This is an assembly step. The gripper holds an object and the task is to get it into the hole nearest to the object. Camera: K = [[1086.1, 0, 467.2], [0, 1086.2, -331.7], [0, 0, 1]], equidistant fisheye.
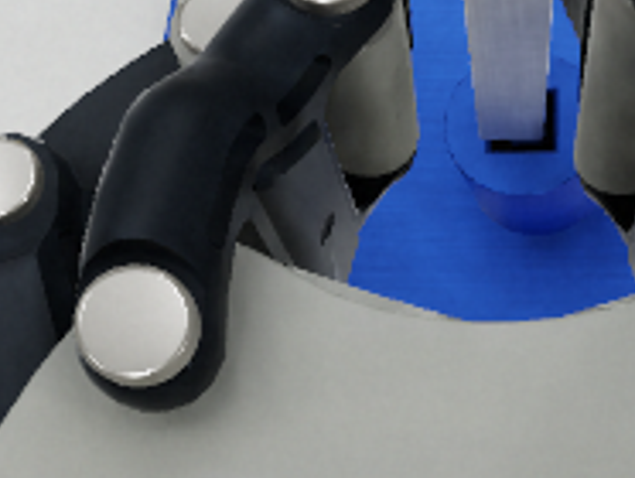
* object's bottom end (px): (510, 110)
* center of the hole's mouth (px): (522, 121)
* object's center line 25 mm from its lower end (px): (510, 72)
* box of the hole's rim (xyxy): [488, 89, 556, 152]
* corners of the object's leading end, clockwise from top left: (479, 81), (541, 80), (543, 139), (479, 140)
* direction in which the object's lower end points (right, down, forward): [0.04, 0.66, 0.75]
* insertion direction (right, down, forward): [0.15, 0.68, 0.72]
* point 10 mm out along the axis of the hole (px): (517, 106)
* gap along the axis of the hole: 7.6 mm
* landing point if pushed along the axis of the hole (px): (514, 121)
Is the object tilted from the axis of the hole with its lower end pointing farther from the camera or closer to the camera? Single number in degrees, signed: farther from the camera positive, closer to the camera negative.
+4
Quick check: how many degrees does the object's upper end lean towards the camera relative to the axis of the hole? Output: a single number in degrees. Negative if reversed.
+4
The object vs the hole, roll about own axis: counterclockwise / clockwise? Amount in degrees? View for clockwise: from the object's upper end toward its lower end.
2° counterclockwise
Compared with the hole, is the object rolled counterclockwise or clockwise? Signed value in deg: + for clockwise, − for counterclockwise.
-2
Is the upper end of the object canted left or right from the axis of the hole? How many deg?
5° right
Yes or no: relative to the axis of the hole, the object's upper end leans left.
no
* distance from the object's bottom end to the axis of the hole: 1.8 mm
